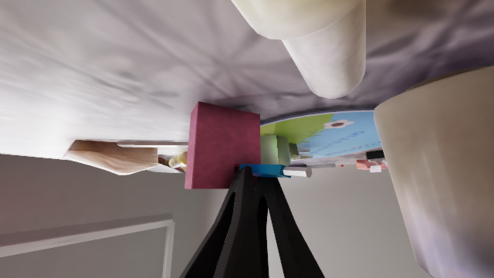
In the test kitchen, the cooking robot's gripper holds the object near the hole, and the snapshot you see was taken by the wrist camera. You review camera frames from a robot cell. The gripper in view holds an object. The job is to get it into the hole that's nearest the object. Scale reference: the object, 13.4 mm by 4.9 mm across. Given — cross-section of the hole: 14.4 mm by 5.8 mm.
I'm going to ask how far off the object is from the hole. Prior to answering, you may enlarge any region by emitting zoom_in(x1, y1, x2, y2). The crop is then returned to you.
zoom_in(230, 120, 330, 220)
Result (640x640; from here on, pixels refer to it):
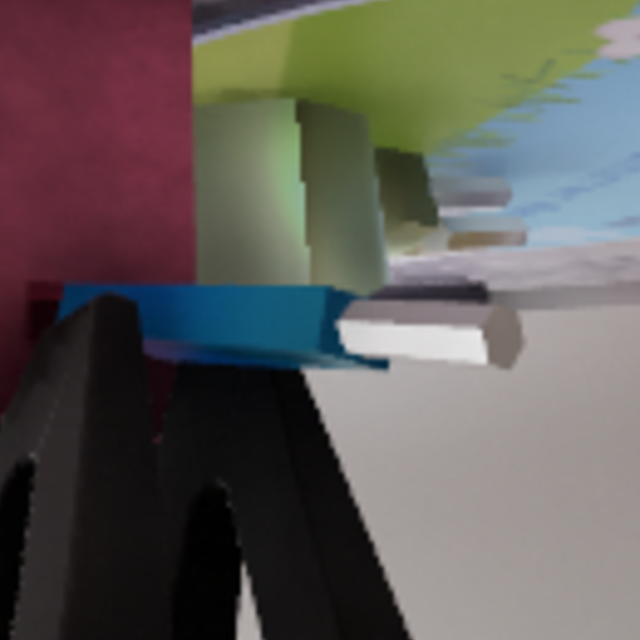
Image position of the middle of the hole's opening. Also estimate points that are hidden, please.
(90, 313)
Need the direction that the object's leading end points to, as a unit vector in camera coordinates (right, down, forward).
[-0.45, 0.13, 0.88]
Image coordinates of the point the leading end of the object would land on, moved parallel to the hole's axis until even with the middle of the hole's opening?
(112, 323)
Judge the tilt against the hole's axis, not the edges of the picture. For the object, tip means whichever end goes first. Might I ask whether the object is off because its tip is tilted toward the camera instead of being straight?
No
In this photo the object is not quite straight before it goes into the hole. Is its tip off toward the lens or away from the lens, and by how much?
Away from the lens, 1.9°
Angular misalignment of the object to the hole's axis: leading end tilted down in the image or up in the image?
up
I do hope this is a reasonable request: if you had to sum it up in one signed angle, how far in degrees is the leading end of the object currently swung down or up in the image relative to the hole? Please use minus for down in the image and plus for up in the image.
+5.0°
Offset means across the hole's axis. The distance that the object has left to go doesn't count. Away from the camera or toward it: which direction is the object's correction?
Toward the camera.
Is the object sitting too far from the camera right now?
Yes
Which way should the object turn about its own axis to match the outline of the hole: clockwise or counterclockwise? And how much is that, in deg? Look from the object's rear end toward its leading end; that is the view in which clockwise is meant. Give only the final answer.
counterclockwise, 11.3 degrees
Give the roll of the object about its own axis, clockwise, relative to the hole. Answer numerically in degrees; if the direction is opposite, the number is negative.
11.3
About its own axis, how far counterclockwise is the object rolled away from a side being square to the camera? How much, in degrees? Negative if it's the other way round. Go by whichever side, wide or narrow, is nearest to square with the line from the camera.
-12.2
